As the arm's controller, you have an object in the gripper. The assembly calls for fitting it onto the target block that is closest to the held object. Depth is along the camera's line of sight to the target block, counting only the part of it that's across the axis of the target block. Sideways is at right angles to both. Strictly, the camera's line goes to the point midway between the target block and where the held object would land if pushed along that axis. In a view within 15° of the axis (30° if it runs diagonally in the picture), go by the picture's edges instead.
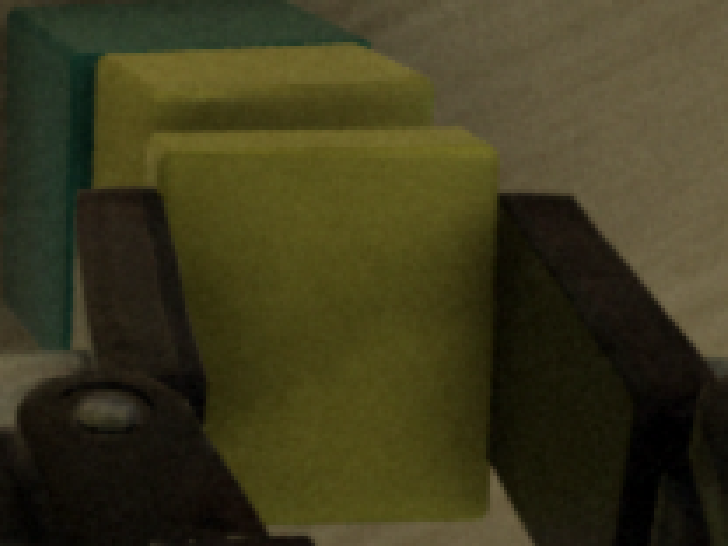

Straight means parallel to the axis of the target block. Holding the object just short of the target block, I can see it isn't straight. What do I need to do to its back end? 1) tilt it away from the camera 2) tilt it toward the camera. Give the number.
1
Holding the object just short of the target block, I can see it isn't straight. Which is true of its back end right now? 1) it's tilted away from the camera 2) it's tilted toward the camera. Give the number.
2
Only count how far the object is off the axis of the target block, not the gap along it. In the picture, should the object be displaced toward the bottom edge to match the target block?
No
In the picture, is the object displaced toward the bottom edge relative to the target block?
Yes
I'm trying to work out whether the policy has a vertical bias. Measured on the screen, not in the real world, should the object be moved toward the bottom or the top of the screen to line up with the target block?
Top
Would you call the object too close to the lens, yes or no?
Yes
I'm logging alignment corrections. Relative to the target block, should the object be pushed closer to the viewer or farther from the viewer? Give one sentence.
It should be pushed farther from the viewer.
